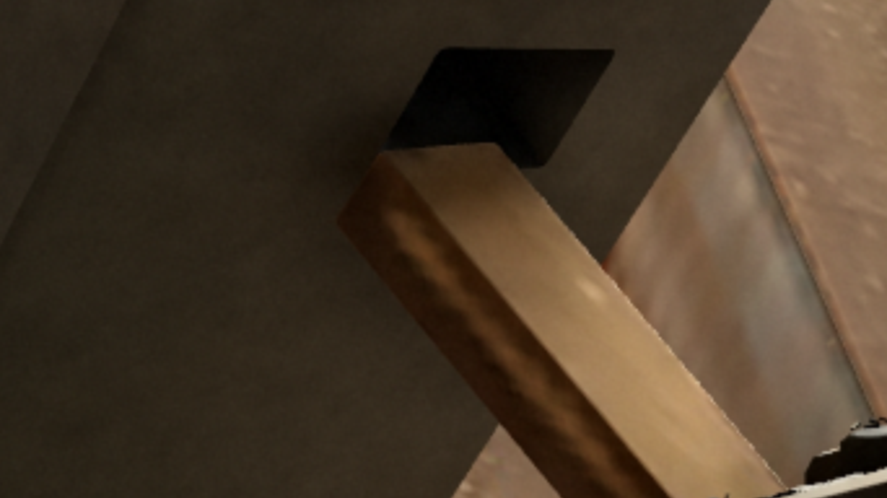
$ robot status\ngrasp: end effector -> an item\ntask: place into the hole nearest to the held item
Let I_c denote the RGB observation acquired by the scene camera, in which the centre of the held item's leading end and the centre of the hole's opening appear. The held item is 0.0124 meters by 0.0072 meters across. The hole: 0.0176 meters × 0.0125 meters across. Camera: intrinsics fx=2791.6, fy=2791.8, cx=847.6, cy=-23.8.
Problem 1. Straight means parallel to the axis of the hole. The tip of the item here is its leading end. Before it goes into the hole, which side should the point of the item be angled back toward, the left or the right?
It should be angled back toward the right.

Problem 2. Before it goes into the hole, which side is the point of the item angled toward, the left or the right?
It's angled toward the left.

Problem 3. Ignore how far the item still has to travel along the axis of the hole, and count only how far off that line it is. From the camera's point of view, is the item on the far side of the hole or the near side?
The near side

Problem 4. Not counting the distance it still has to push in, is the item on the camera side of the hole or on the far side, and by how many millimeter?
On the camera side, 3 mm.

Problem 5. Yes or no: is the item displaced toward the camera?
Yes

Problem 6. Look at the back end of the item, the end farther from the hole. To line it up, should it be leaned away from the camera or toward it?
Toward it

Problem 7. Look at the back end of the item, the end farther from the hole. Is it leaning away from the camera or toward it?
Away

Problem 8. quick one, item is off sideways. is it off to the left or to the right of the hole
to the left

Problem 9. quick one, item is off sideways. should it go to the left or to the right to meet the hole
to the right

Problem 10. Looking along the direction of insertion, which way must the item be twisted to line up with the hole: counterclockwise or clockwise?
counterclockwise

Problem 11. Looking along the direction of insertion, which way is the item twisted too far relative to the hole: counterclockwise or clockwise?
clockwise
